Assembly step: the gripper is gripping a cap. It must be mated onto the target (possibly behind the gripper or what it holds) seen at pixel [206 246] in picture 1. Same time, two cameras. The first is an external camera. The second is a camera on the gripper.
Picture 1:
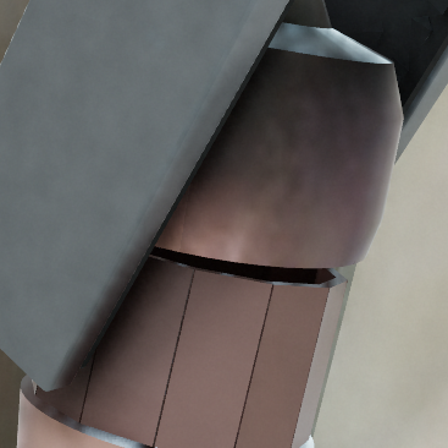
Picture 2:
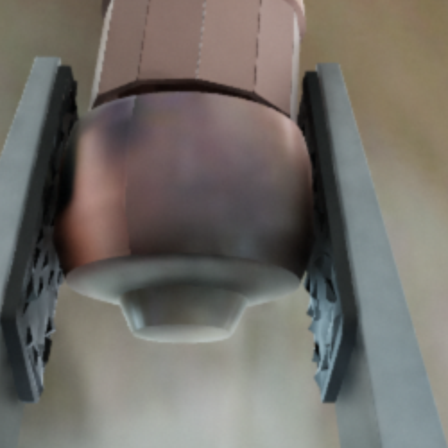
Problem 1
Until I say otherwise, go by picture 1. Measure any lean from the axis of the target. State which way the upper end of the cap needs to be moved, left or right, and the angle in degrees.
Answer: Right, 2 degrees
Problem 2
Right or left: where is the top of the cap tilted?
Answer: left
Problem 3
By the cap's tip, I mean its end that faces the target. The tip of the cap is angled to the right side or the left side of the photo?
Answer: It is angled to the right side.
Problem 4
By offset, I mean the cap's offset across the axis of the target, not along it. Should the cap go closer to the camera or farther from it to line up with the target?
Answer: Closer
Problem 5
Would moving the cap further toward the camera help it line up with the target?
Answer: Yes
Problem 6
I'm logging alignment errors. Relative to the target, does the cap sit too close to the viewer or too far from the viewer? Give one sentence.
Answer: It sits too far from the viewer.
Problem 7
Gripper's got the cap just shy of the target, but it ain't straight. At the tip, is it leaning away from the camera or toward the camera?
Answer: Away
